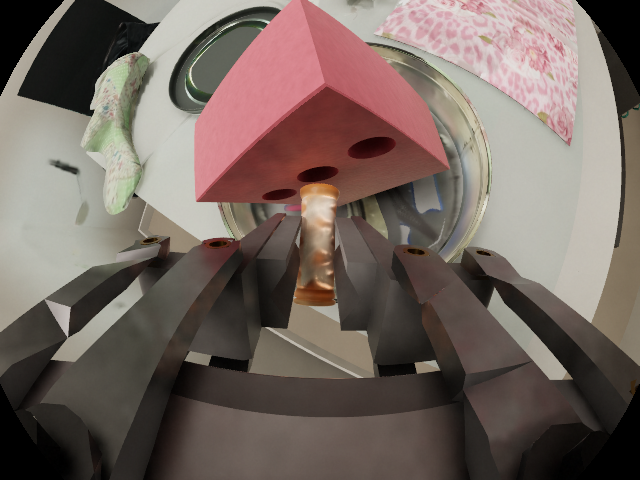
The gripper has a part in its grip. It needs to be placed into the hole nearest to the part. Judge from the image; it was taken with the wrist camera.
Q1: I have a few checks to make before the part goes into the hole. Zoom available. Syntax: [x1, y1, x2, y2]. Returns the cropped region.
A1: [210, 150, 410, 350]
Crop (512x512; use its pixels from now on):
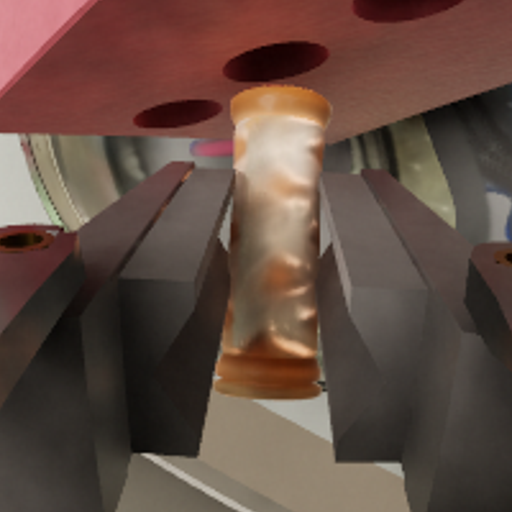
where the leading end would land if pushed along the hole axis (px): (275, 74)
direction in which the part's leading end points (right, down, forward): [0.05, -0.99, 0.15]
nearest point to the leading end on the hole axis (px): (281, 93)

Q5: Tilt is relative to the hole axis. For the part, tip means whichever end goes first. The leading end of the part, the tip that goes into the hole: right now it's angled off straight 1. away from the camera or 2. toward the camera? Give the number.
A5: 1

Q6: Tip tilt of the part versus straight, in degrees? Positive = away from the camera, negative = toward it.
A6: +5°
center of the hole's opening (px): (276, 63)

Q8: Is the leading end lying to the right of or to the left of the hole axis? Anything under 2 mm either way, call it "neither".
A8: neither
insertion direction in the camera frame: [-0.18, -0.98, 0.08]

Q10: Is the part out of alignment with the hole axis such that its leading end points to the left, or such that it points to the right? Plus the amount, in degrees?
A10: 12 degrees right

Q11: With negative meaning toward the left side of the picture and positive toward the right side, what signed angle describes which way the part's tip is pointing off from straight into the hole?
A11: +12°
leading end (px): (281, 103)
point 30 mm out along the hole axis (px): (305, 221)

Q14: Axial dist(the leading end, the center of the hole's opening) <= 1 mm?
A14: no

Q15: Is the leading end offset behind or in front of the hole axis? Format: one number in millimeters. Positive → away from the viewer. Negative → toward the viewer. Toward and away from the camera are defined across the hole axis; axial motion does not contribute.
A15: 6
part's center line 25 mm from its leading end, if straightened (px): (304, 229)

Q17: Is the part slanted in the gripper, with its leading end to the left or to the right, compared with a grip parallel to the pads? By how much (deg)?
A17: 0 degrees
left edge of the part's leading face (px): (231, 102)
